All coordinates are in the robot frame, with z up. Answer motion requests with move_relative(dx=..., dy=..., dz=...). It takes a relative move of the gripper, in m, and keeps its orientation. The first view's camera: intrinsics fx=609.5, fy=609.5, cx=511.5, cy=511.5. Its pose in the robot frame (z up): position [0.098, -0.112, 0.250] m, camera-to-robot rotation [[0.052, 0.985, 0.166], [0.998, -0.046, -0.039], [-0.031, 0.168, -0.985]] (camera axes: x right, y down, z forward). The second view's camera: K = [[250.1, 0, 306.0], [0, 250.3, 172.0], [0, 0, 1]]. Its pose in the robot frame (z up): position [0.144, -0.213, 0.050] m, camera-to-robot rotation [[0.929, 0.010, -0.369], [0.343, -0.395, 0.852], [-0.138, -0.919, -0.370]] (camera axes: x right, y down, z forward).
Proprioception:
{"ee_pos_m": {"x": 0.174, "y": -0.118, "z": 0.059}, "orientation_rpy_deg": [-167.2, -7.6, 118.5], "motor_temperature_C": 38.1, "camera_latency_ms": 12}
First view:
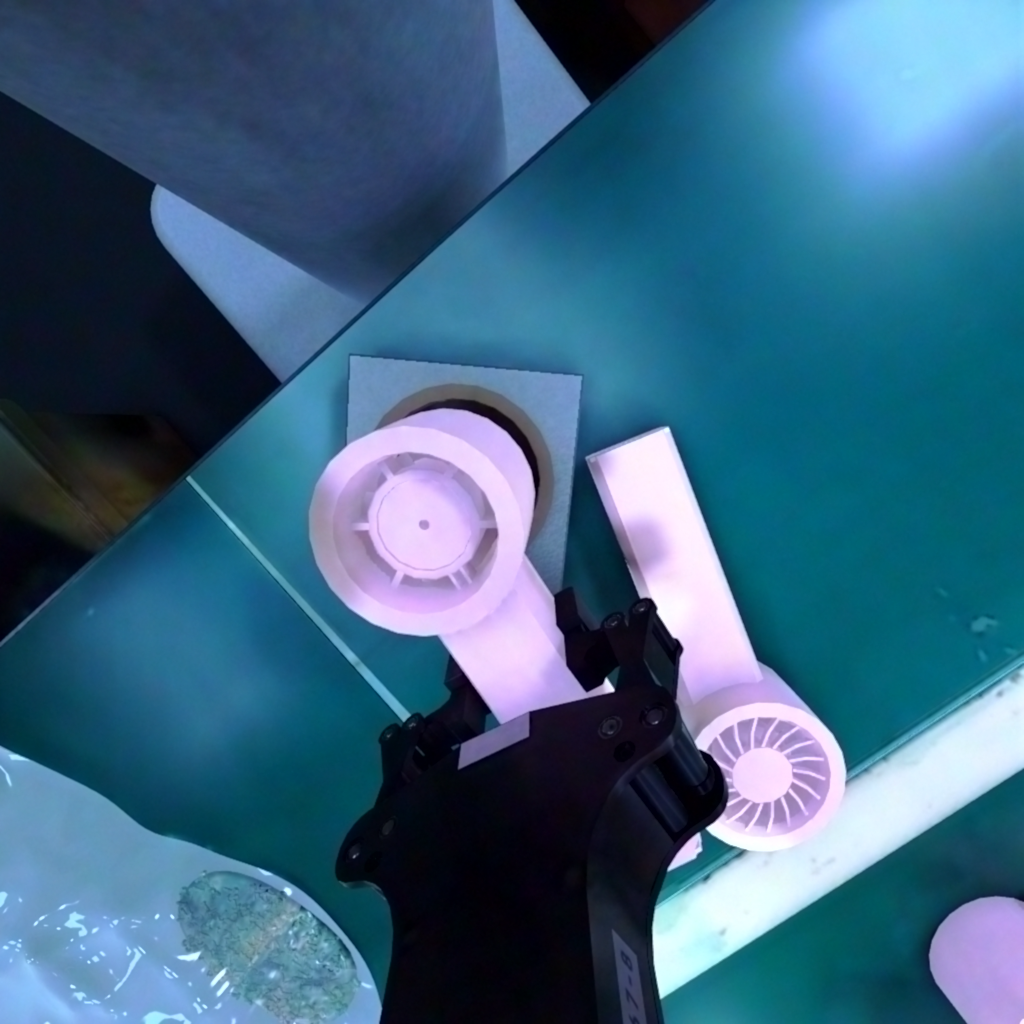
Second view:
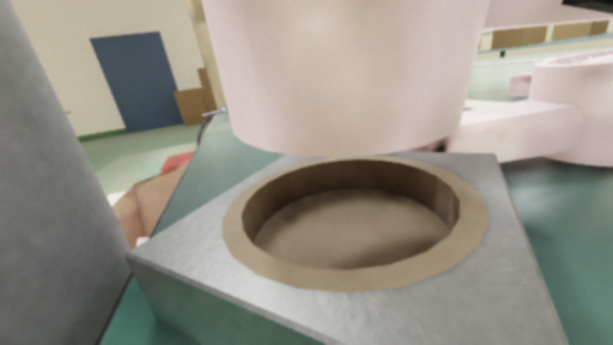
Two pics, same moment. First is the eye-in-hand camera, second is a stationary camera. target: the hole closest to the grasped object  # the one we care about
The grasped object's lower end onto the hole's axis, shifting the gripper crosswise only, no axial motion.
move_relative(dx=-0.001, dy=-0.001, dz=0.000)

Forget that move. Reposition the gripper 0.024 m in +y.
move_relative(dx=0.000, dy=0.024, dz=0.000)
